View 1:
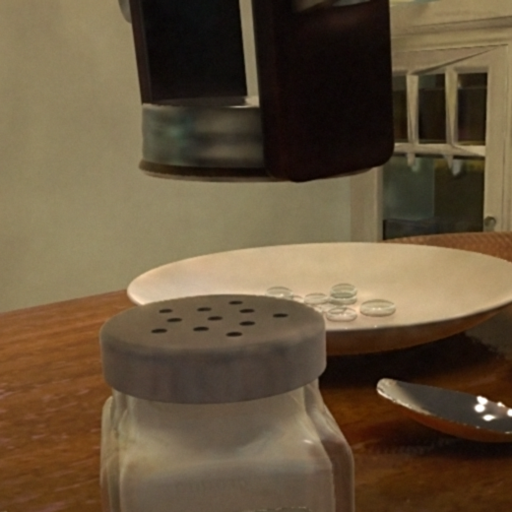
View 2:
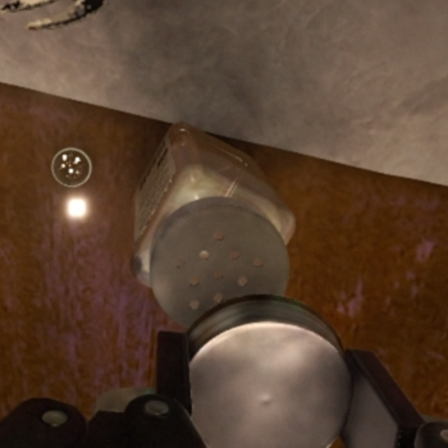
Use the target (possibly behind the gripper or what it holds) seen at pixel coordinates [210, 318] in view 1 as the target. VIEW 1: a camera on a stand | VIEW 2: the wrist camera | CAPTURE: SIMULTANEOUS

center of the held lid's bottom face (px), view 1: (254, 168)
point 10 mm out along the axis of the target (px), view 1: (207, 264)
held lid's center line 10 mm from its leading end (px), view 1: (254, 114)
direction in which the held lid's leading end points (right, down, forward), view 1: [0.02, 0.97, 0.26]
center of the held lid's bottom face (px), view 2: (258, 370)
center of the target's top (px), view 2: (219, 272)
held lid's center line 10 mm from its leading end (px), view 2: (264, 393)
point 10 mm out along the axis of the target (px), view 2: (224, 287)
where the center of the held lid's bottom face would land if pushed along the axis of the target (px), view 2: (244, 324)
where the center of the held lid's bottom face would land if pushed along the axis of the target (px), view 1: (259, 296)
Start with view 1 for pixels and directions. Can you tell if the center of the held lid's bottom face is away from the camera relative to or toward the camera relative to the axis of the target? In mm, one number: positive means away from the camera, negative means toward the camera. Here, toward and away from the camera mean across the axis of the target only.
15.6
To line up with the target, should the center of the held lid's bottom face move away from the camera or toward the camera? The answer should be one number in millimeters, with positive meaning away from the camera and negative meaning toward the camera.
-15.6
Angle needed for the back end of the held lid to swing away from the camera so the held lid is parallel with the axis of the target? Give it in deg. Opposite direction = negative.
0
